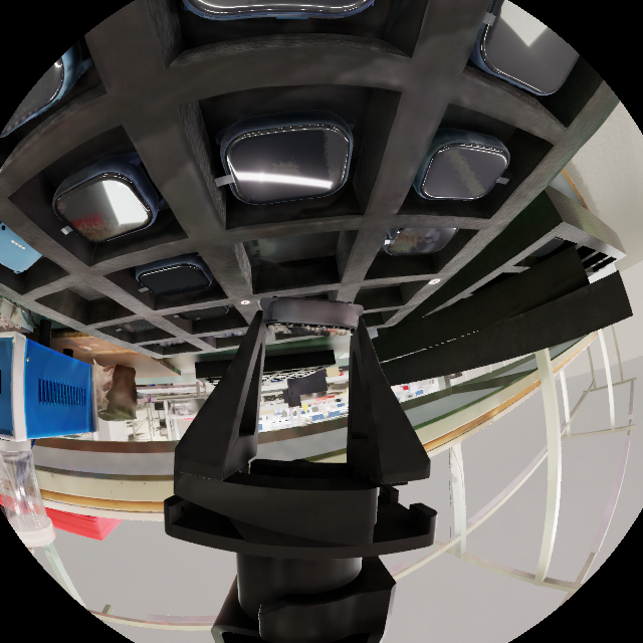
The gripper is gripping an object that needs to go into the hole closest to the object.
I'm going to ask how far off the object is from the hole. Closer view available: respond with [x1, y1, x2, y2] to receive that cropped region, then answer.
[160, 120, 440, 400]
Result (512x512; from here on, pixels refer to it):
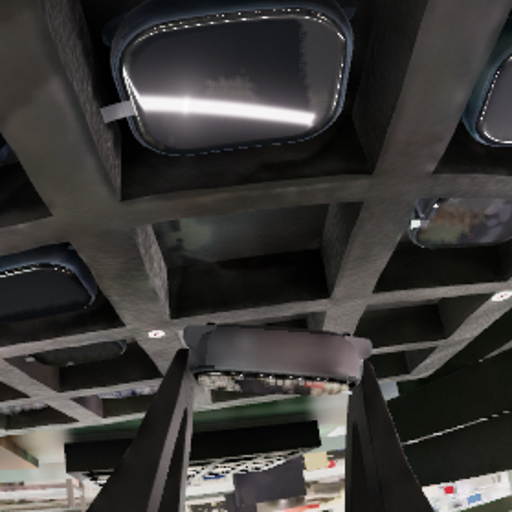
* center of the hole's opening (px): (248, 268)
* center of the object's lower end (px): (275, 336)
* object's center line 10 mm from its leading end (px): (273, 372)
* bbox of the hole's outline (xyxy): [127, 199, 364, 319]
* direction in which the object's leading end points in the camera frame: [0.05, -0.99, 0.16]
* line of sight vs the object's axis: 77 degrees
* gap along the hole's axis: 22.4 mm
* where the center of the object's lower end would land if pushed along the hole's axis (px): (263, 266)
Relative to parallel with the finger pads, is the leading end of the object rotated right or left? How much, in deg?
0 degrees
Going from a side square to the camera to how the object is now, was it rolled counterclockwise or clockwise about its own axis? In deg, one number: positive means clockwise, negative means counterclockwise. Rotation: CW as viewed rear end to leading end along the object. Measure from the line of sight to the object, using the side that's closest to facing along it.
5
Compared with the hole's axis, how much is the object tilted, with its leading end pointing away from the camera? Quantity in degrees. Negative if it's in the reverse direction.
-6
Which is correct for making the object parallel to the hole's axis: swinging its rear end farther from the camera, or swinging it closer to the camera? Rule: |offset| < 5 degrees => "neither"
closer
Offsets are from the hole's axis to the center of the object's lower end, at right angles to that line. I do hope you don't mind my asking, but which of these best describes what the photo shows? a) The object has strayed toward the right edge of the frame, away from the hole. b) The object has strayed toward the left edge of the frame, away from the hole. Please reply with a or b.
a
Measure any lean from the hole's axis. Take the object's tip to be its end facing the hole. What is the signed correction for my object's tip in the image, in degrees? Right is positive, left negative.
-12°
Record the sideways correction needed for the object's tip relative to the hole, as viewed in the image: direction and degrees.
Left, 12°
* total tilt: 14 degrees
